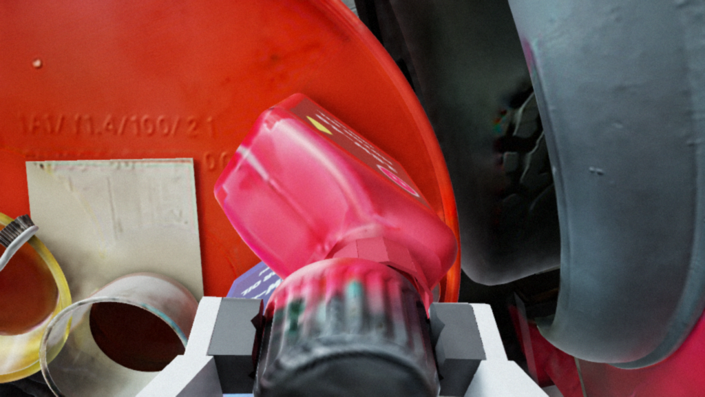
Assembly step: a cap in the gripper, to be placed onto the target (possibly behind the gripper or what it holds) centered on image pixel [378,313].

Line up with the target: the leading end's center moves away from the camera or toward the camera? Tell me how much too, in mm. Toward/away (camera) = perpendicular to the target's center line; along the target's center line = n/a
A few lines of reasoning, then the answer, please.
Leading end at [345, 326], target at [378, 313]
Gap along the axis ≈ 27.1 mm
Pushed straight on, it lands at [343, 281]
Its miss has a component of 35.8 px toward the camera
Scale that way ≈ 2.67 px/mm
Offset = 35.8 / 2.67 = 13.4 mm
=> away, 13.4 mm

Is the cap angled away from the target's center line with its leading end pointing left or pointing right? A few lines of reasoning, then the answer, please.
Leading end at [345, 326]
20 mm back along its center line: [346, 385]
If it were straight, that would be at [347, 374]
The difference has a component of 2.4 px left
At about 4.32 px/mm, that's 2.4 / 4.32 = 0.6 mm
Its tail end leans asin(0.6 / 20) = 2° that way, so its leading end points right
=> right

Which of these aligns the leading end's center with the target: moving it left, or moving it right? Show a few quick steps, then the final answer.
Leading end at [345, 326], target at [378, 313]
Gap along the axis ≈ 27.1 mm
Pushed straight on, it lands at [343, 281]
Its miss has a component of 31.2 px left
Scale that way ≈ 2.97 px/mm
Offset = 31.2 / 2.97 = 10.5 mm
=> right

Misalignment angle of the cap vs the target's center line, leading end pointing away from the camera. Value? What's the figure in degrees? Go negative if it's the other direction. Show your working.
If it were straight, the cap would be seen about 32° from end-on
It's seen about 41° from end-on
Its tail end leans 41 - 32 = 9° away from the camera, so its leading end points toward the camera
=> -9
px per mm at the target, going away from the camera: 2.6
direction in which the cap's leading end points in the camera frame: [-0.03, -0.42, 0.90]
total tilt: 9°
